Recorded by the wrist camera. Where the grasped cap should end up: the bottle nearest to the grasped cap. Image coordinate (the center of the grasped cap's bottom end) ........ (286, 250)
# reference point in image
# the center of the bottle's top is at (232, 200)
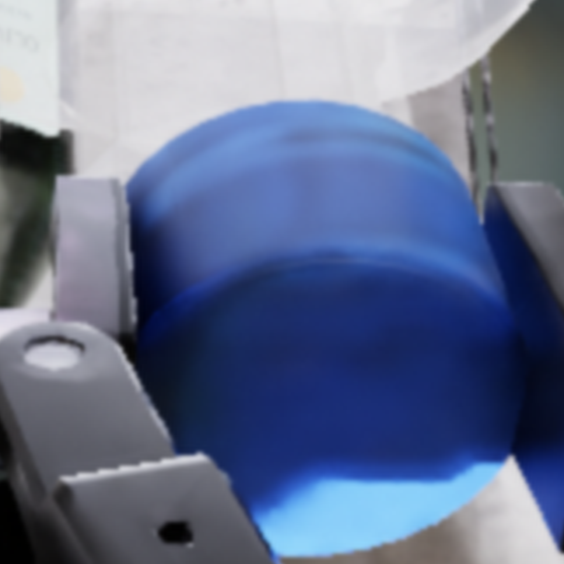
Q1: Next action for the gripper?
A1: Tilt the grasped cap's back end 2° left and 19° to the far side, pivoting on its leading end. Move the grasped cap 5 mm left. Then push it straight on.
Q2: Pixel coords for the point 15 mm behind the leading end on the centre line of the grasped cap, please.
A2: (304, 341)
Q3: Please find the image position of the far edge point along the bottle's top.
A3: (242, 280)
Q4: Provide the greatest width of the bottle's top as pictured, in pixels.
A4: 315
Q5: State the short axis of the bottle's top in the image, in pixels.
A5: 171
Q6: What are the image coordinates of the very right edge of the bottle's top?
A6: (393, 183)
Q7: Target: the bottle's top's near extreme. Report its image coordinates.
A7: (219, 106)
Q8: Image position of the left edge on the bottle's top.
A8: (74, 217)
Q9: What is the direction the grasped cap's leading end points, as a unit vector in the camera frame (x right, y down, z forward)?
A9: [-0.02, -0.58, 0.82]
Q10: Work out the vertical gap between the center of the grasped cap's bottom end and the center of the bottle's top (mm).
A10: 7
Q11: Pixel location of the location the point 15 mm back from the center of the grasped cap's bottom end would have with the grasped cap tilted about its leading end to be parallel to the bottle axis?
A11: (301, 370)
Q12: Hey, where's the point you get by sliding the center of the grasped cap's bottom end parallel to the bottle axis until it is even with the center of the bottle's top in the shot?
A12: (279, 196)
